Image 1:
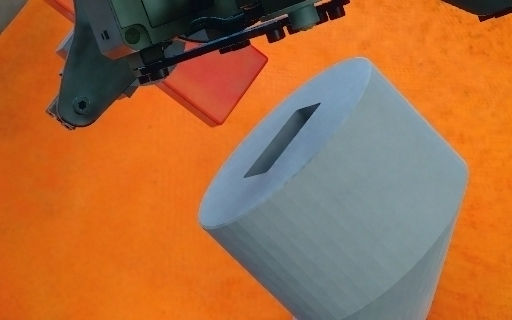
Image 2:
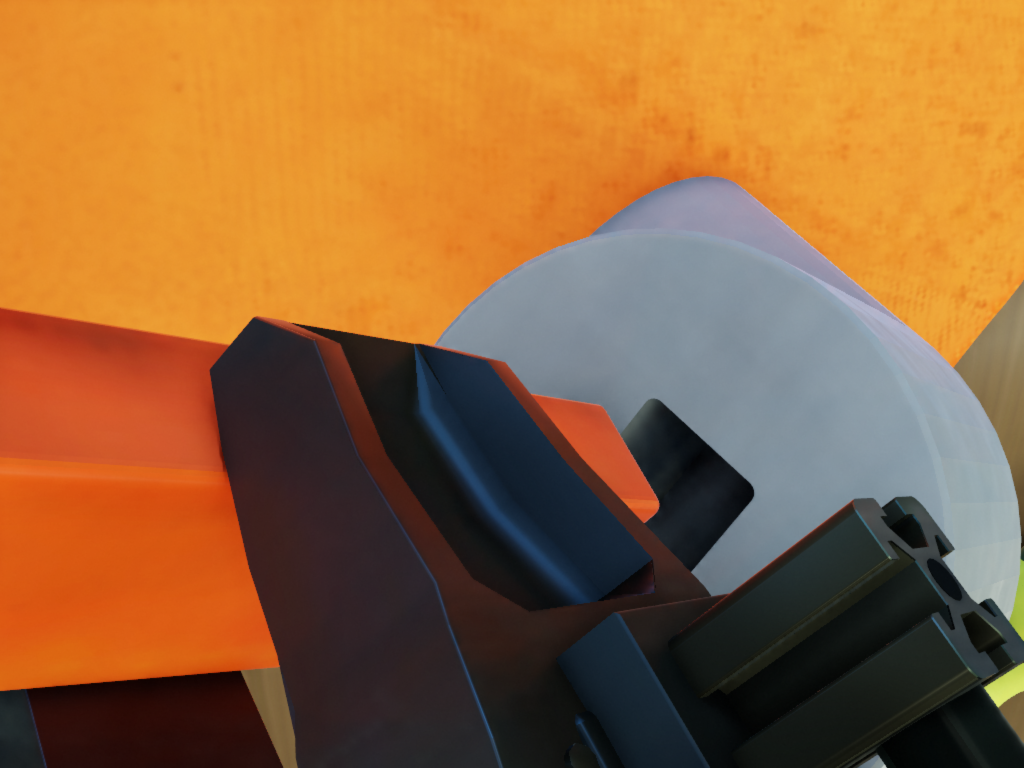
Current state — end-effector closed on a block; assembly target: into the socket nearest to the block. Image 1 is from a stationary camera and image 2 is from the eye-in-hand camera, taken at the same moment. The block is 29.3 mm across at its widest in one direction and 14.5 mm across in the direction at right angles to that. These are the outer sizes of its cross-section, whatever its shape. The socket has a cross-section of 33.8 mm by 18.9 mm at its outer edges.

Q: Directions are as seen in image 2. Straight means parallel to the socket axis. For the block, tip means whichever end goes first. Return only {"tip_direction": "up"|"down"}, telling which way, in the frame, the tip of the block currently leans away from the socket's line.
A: {"tip_direction": "down"}

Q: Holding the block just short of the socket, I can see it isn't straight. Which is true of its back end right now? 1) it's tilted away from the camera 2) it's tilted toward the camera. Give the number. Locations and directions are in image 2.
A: 1

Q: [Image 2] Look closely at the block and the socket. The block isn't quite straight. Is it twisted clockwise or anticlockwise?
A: clockwise

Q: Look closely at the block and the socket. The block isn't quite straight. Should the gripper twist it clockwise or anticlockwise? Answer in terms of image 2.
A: anticlockwise

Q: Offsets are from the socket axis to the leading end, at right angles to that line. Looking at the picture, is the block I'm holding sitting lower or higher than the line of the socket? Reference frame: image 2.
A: higher

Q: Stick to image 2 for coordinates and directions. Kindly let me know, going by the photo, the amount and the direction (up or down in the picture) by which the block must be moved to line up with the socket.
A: Down, 1.8 mm

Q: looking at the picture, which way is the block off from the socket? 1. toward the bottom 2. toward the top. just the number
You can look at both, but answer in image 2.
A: 2

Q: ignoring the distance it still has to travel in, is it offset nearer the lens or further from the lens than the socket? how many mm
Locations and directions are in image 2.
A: nearer the lens, 0.8 mm
